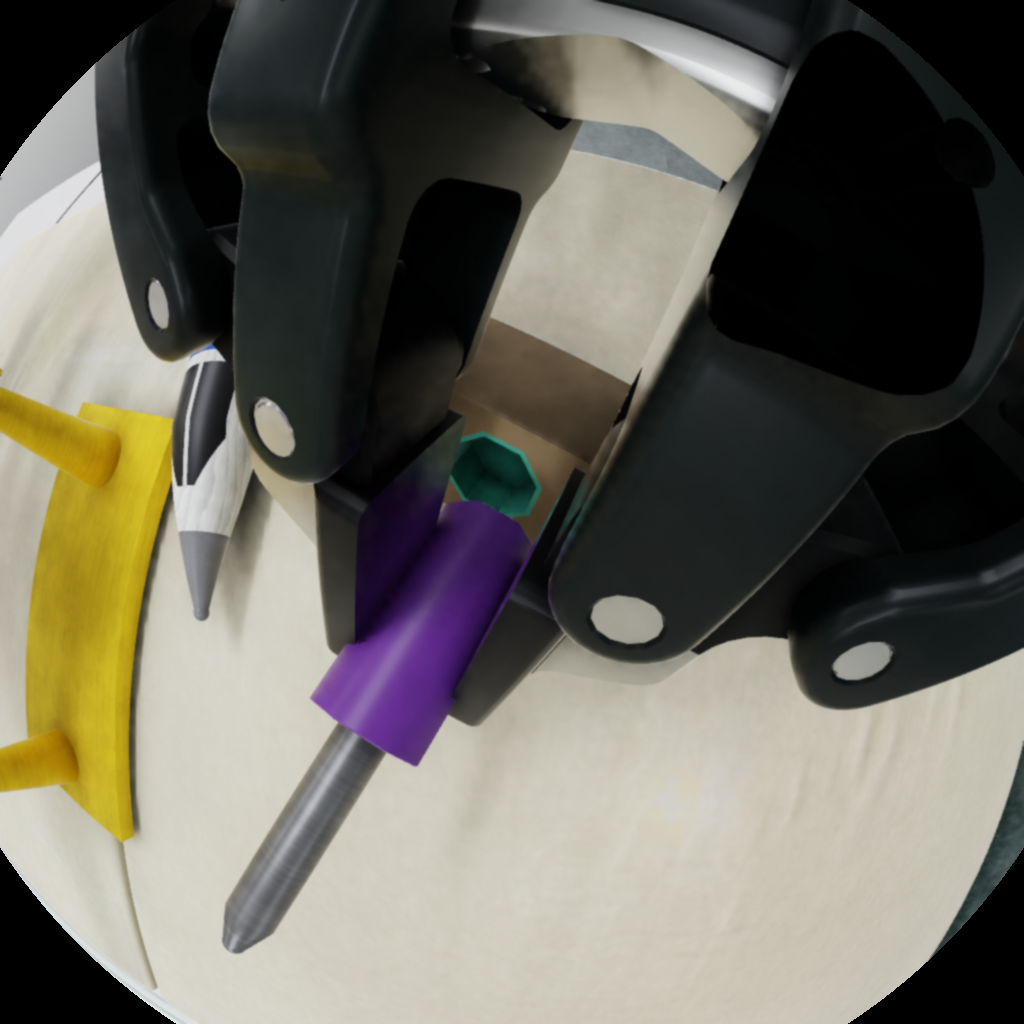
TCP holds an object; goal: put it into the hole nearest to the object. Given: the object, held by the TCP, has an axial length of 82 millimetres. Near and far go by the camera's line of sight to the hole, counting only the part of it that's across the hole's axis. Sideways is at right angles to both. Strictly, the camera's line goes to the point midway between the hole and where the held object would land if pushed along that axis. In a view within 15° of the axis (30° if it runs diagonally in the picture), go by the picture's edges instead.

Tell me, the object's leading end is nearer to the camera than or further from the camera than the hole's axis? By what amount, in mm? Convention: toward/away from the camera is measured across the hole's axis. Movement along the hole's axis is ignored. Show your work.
Leading end at (489, 536), hole at (490, 478)
Gap along the axis ≈ 14.6 mm
Pushed straight in, it lands at (523, 485)
Its miss has a component of 13.3 px nearer to the camera
Scale that way ≈ 3.59 px/mm
Offset = 13.3 / 3.59 = 3.7 mm
So: nearer, 3.7 mm

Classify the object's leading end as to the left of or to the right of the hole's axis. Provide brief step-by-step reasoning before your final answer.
Leading end at (489, 536), hole at (490, 478)
Gap along the axis ≈ 14.6 mm
Pushed straight in, it lands at (523, 485)
Its miss has a component of 30.3 px to the right
Scale that way ≈ 5.14 px/mm
Offset = 30.3 / 5.14 = 5.9 mm
So: right

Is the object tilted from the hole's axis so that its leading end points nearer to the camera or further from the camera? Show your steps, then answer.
If it were straight, the object would be seen about 53° from end-on
It's seen about 61° from end-on
Its back end leans 61 - 53 = 8° further from the camera, so its leading end points nearer to the camera
So: nearer
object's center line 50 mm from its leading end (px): (321, 802)
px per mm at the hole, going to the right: 5.0
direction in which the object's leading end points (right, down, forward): [0.44, -0.71, 0.54]
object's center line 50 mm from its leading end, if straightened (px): (313, 808)
